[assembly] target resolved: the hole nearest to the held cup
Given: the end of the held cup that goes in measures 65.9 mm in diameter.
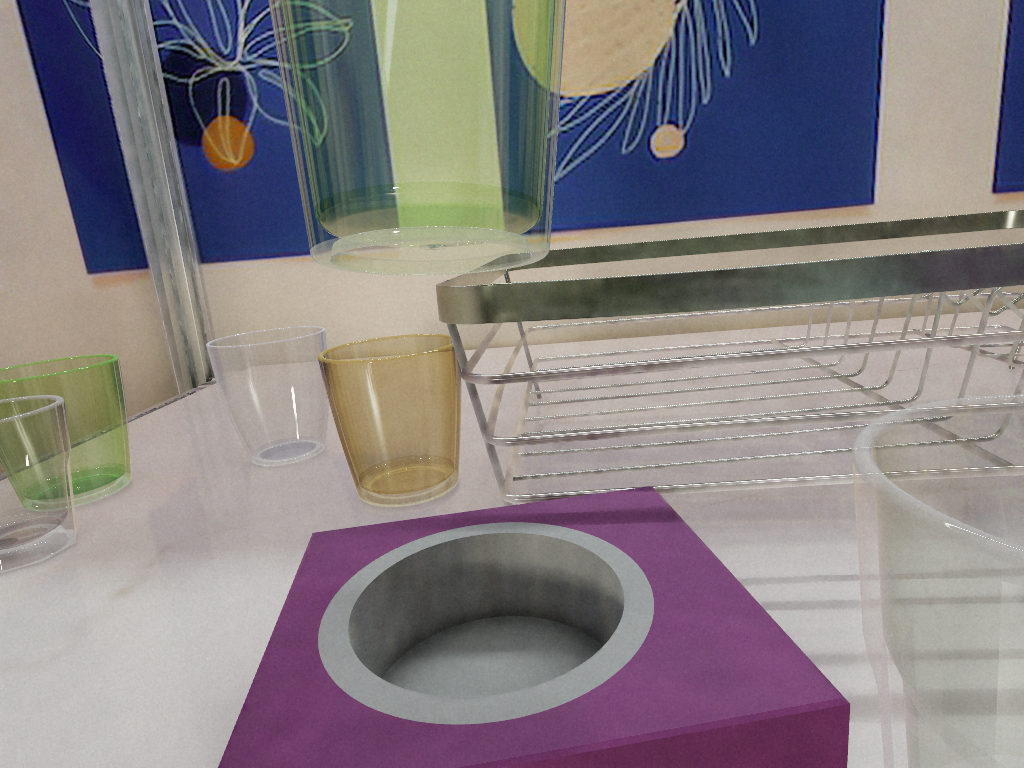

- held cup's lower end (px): (433, 260)
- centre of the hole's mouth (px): (486, 597)
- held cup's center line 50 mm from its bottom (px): (423, 62)
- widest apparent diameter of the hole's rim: 278 px
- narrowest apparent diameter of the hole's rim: 160 px
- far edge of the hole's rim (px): (478, 534)
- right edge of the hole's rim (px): (618, 578)
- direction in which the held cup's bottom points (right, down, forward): [0.04, 1.00, 0.05]
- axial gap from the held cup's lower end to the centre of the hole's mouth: 8.16 cm
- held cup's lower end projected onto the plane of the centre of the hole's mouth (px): (466, 546)
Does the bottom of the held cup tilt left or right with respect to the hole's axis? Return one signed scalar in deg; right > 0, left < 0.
-4
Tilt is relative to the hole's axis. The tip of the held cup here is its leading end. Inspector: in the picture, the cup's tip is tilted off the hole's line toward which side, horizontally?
Left
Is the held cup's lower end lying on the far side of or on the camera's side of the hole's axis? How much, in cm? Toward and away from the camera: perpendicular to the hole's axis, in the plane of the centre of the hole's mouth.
far side, 2.72 cm
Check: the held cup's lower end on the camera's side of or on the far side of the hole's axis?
far side
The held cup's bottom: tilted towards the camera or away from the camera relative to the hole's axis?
towards
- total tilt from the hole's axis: 11 degrees
